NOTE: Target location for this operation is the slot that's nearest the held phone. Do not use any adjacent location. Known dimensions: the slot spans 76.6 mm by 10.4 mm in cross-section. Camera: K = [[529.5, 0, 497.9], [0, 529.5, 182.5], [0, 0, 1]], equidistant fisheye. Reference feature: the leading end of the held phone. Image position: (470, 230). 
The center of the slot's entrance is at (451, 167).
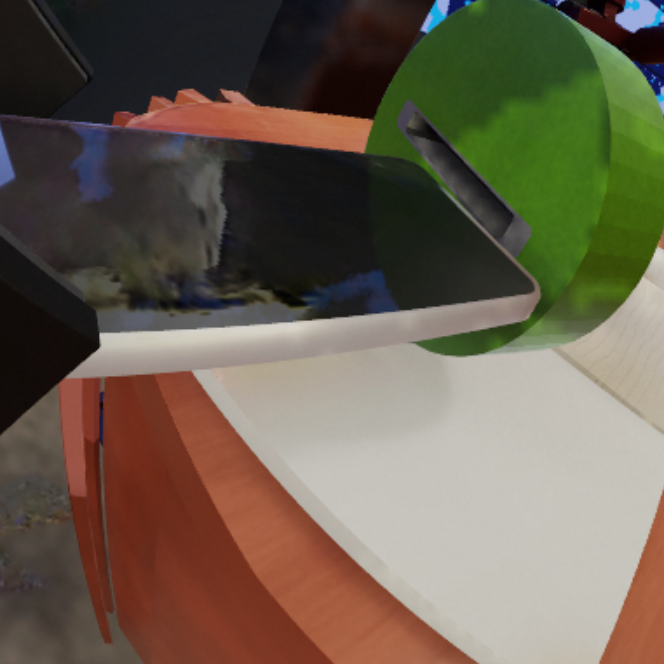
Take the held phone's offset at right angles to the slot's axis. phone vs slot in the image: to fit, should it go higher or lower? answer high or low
high

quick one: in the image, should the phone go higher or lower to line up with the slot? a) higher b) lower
a

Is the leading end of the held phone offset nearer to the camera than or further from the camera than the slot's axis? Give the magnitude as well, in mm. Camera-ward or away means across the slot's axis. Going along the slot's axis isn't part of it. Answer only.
nearer, 27 mm

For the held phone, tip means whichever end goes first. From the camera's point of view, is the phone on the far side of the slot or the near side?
The near side

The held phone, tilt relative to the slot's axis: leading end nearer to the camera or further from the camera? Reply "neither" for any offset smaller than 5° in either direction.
neither

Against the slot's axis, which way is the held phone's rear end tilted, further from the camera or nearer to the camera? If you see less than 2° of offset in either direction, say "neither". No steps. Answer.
nearer

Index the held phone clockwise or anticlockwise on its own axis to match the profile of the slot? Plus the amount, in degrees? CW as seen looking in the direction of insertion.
clockwise, 1°
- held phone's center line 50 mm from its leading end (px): (331, 229)
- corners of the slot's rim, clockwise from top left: (415, 109), (515, 216), (499, 242), (404, 131)
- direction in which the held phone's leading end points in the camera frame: [0.68, 0.06, 0.73]
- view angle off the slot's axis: 51°
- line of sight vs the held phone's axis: 46°
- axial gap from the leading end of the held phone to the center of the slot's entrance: 9 mm
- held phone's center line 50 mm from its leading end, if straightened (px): (329, 207)
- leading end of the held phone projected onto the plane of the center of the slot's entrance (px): (489, 233)
